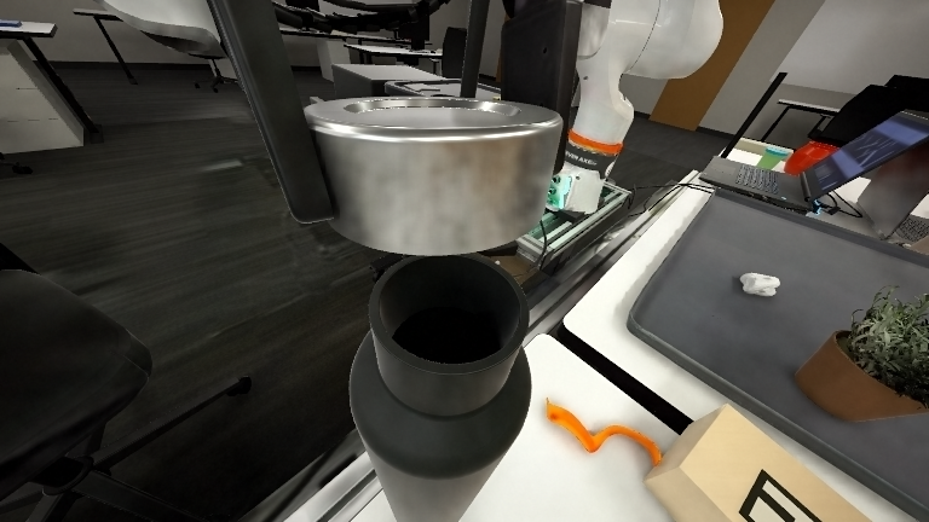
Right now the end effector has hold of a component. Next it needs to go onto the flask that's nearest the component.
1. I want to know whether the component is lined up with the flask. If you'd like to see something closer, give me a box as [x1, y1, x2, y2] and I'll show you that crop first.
[140, 42, 620, 522]
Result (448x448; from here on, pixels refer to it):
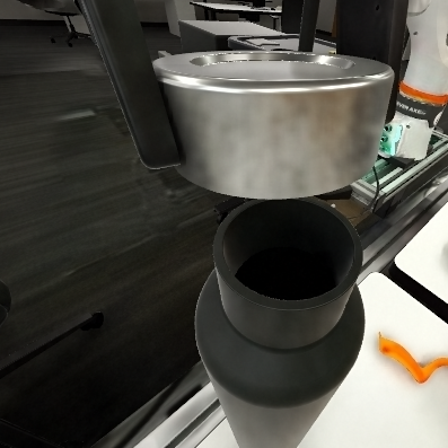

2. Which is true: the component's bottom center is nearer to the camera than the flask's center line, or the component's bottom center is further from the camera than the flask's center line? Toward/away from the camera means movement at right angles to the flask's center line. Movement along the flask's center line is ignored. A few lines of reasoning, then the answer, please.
Bottom at (277, 146), flask at (290, 239)
Gap along the axis ≈ 27.2 mm
Pushed straight on, it lands at (274, 214)
Its miss has a component of 24.1 px further from the camera
Scale that way ≈ 2.08 px/mm
Offset = 24.1 / 2.08 = 11.6 mm
Final answer: Further

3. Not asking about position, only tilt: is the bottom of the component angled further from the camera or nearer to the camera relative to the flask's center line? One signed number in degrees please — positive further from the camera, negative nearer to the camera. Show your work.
If it were straight, the component would be seen about 62° from end-on
It's seen about 68° from end-on
Its top leans 68 - 62 = 6° further from the camera, so its bottom points nearer to the camera
Final answer: -6

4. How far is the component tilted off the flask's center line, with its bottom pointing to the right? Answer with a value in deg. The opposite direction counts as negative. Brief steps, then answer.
Bottom at (277, 146)
20 mm back along its center line: (275, 68)
If it were straight, that would be at (281, 70)
The difference has a component of 6.4 px to the left
At about 4.14 px/mm, that's 6.4 / 4.14 = 1.5 mm
Its top leans asin(1.5 / 20) = 4° that way, so its bottom points to the right
Final answer: 4

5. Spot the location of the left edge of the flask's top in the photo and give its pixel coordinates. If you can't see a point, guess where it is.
(214, 234)
